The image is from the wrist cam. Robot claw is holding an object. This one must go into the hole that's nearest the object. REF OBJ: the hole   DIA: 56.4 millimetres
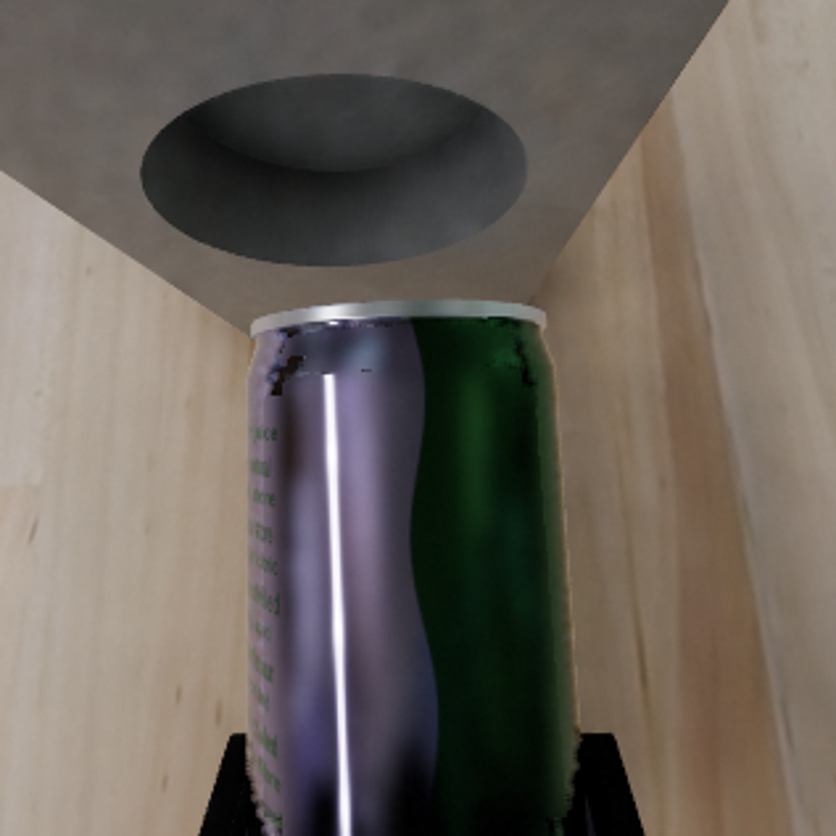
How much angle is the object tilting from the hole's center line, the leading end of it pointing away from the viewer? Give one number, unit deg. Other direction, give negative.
-7
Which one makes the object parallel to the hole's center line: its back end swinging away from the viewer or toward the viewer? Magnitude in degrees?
Toward, 7°
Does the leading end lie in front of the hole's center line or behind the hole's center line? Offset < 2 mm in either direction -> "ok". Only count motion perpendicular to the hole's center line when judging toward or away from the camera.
Behind
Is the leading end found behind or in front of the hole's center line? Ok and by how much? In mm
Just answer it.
Behind, 15 mm
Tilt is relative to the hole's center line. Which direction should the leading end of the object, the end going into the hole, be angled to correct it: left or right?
left
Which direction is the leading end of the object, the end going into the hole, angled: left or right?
right
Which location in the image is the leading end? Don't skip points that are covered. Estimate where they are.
(401, 323)
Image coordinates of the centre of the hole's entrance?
(346, 201)
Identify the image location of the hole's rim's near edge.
(323, 74)
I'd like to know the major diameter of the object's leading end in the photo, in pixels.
295 px
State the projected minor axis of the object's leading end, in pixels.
38 px
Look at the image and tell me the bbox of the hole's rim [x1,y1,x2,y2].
[140, 75, 527, 266]
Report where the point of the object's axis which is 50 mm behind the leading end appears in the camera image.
(412, 618)
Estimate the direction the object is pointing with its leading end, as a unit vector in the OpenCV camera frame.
[-0.04, -0.99, 0.11]
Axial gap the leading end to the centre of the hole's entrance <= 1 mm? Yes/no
No
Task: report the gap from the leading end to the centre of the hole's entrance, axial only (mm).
16 mm
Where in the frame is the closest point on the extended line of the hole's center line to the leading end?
(354, 301)
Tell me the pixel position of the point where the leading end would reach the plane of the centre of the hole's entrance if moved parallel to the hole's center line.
(392, 237)
